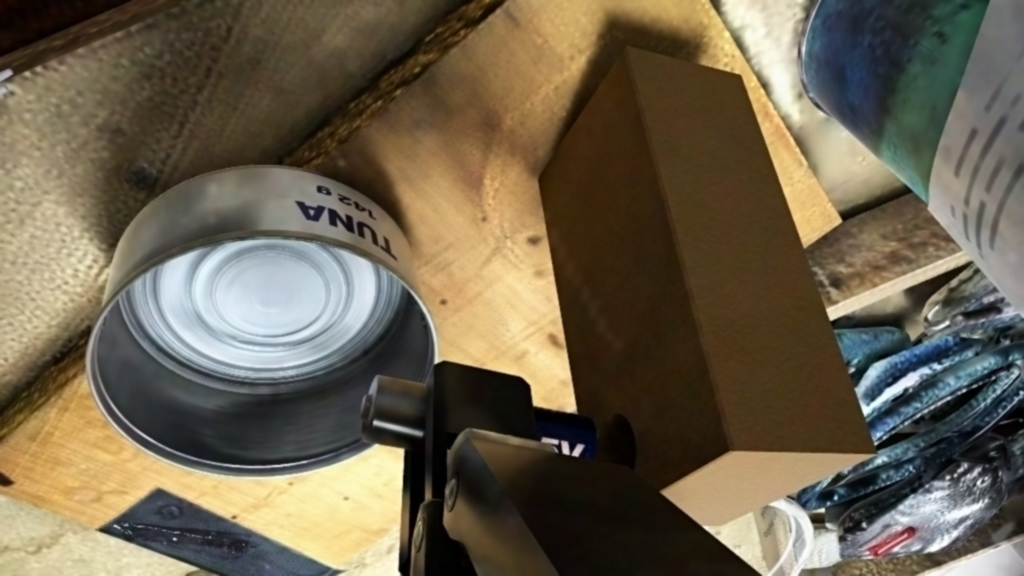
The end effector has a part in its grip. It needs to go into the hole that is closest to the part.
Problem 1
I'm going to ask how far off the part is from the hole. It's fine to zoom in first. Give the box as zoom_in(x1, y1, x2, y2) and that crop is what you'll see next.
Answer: zoom_in(330, 176, 730, 576)
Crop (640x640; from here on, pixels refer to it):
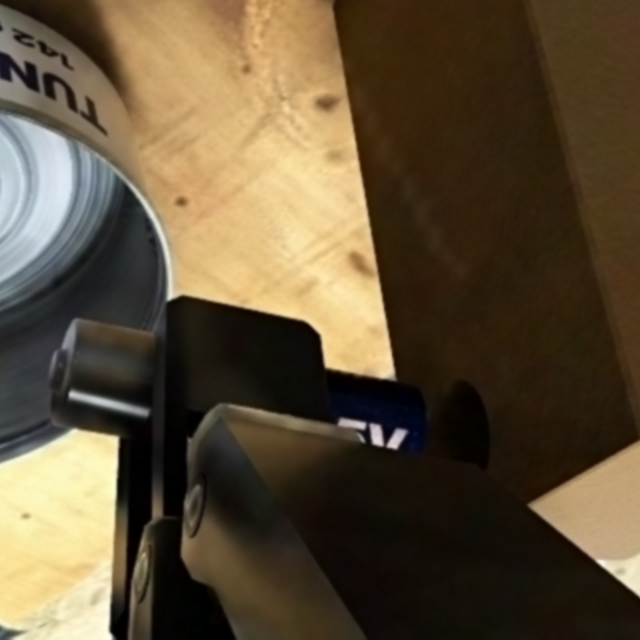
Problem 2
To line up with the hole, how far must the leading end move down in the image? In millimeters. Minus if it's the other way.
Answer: 0.5
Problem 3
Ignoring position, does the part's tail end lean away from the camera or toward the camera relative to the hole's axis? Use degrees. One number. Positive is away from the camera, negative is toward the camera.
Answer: 6
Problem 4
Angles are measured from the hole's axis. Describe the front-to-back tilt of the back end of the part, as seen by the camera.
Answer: Leaning away from the camera
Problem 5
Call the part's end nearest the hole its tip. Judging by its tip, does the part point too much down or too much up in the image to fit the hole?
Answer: down
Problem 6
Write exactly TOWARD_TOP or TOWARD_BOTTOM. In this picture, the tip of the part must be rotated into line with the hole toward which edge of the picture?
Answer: TOWARD_TOP
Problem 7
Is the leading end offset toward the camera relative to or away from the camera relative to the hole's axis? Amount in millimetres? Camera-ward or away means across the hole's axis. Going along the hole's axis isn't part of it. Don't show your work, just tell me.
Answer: 5.3 mm away
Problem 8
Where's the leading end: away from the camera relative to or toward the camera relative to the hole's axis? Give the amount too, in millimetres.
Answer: 5.3 mm away
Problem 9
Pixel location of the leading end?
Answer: (407, 434)
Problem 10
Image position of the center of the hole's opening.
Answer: (457, 439)
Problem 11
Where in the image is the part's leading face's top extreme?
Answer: (414, 385)
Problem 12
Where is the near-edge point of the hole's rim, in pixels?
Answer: (490, 440)
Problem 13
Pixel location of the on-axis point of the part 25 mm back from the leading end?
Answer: (238, 403)
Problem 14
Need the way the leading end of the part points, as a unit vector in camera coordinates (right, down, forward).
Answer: [0.94, 0.22, 0.27]
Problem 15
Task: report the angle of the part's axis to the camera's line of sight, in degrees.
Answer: 67
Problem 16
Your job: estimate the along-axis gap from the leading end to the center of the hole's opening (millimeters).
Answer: 4.9
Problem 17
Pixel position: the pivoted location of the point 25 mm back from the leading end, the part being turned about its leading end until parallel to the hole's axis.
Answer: (241, 431)
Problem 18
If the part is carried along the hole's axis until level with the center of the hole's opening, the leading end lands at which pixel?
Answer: (438, 435)
